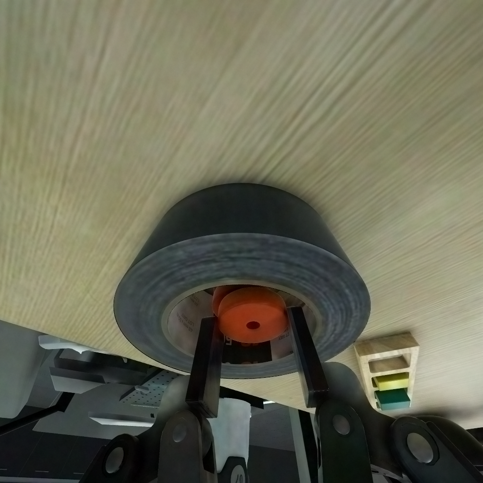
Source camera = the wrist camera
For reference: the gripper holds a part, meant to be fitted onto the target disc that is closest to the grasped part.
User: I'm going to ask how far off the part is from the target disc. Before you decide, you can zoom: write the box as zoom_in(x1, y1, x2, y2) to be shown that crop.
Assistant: zoom_in(180, 220, 330, 370)
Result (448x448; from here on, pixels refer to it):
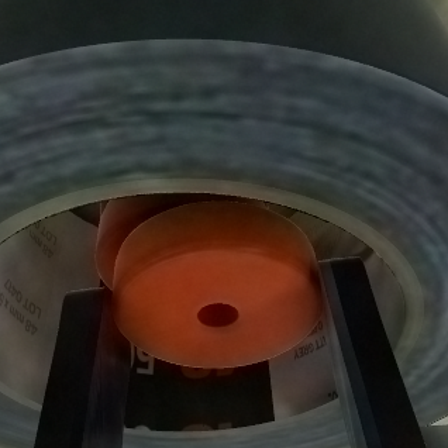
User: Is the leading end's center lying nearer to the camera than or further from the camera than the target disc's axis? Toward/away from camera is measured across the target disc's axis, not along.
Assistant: nearer
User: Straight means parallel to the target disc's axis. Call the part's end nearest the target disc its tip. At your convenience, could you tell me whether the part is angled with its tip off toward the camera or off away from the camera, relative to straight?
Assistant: Away
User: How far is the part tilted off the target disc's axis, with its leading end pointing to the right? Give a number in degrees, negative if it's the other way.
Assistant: -1
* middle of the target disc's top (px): x=186, y=268
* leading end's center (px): x=214, y=264
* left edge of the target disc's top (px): x=94, y=270
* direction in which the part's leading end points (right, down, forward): [-0.01, -0.57, 0.82]
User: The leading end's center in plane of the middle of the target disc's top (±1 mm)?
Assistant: no
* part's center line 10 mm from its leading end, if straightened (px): x=217, y=315
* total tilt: 2°
